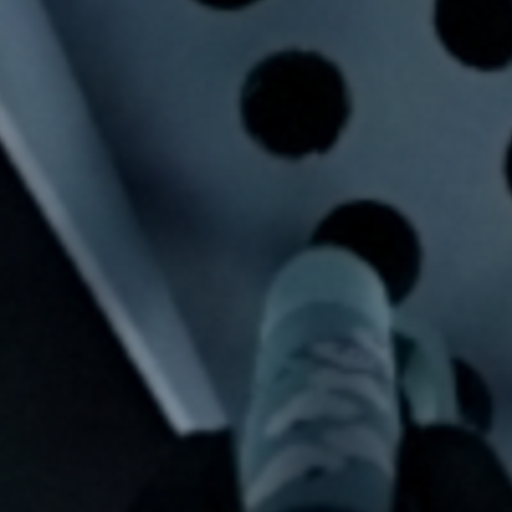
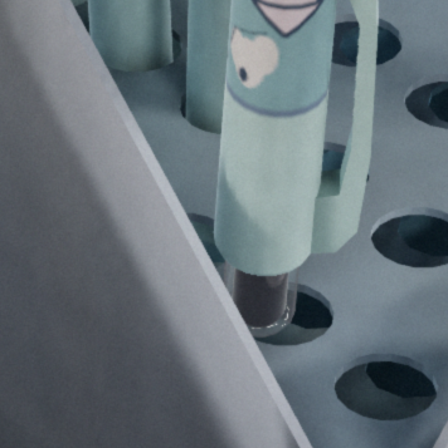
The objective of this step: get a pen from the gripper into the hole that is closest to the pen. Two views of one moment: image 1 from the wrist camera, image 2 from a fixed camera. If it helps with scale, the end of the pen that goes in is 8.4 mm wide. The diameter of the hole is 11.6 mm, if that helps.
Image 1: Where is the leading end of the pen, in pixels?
(327, 281)
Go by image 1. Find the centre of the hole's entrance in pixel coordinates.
(365, 257)
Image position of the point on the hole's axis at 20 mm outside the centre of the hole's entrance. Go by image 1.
(366, 273)
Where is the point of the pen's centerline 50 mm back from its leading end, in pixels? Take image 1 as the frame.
(322, 415)
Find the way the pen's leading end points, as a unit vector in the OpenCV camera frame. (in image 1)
[0.01, 0.00, 1.00]
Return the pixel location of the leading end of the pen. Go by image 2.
(257, 317)
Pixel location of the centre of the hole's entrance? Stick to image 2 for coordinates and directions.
(282, 314)
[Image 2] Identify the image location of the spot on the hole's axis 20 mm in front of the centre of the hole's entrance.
(286, 177)
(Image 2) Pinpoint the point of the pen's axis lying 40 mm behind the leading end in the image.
(278, 59)
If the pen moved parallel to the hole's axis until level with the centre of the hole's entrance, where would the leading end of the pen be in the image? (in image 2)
(257, 332)
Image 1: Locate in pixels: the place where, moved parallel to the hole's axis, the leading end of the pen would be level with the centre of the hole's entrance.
(328, 279)
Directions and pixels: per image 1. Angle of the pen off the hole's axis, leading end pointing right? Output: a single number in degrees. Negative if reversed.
0
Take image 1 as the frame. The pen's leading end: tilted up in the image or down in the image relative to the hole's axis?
up
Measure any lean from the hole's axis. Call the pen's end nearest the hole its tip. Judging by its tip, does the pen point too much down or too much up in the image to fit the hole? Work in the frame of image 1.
up
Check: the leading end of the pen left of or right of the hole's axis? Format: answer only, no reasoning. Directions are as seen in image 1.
left
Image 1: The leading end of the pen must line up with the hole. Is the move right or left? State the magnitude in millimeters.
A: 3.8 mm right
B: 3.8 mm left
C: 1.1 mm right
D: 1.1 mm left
A
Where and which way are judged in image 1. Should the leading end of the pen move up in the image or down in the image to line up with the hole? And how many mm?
up, 2.2 mm
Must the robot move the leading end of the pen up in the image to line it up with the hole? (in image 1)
yes
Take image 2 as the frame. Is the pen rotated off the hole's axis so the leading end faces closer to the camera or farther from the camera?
farther
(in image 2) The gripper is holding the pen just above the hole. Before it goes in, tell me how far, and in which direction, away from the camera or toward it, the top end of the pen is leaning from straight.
6 degrees, toward the camera
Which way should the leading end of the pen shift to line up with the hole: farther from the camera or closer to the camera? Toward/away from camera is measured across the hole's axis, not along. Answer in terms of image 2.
farther
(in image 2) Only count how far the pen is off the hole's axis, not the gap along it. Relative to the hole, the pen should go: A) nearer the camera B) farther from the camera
B
